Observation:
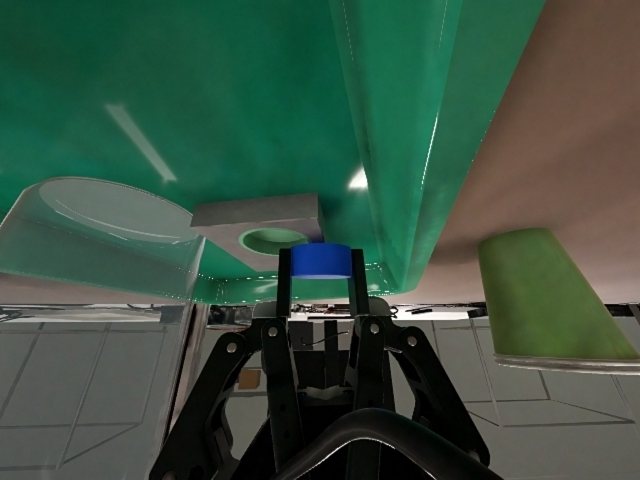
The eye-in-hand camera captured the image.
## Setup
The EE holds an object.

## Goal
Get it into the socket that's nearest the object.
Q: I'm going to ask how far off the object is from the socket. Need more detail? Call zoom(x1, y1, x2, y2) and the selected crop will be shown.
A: zoom(180, 80, 460, 360)
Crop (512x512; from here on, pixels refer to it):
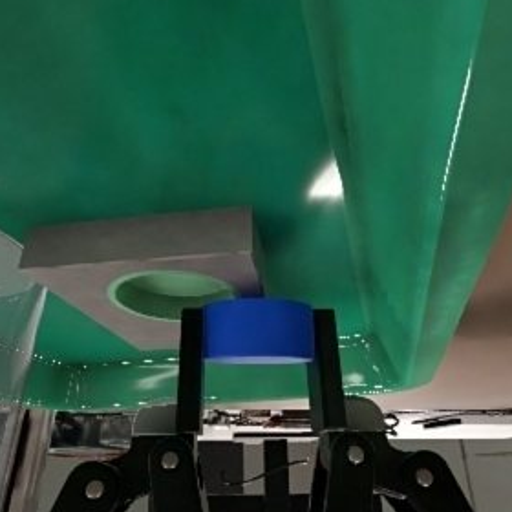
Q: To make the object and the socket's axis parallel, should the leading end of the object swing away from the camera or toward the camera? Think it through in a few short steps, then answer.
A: If it were straight, the object would be seen about 69° from end-on
It's seen about 79° from end-on
Its rear end leans 79 - 69 = 10° away from the camera, so its leading end points toward the camera
Answer: away
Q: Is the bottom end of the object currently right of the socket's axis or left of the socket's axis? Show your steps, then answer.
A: Leading end at [257, 310], socket at [176, 300]
Gap along the axis ≈ 5.1 mm
Pushed straight in, it lands at [256, 296]
Its miss has a component of 80.3 px right
Scale that way ≈ 2.88 px/mm
Offset = 80.3 / 2.88 = 27.9 mm
Answer: right
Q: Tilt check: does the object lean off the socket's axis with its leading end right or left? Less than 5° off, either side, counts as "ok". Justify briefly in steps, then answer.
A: Leading end at [257, 310]
10 mm back along its center line: [257, 339]
If it were straight, that would be at [257, 338]
The difference has a component of 0.3 px right
At about 2.99 px/mm, that's 0.3 / 2.99 = 0.1 mm
Its rear end leans asin(0.1 / 10) = 1° that way, so its leading end points left
Answer: ok
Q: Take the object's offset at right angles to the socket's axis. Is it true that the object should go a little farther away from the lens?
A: Yes
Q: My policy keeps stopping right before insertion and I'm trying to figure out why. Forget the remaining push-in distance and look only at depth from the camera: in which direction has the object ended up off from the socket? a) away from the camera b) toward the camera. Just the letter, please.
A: b
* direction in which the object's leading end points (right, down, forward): [0.00, -0.97, 0.23]
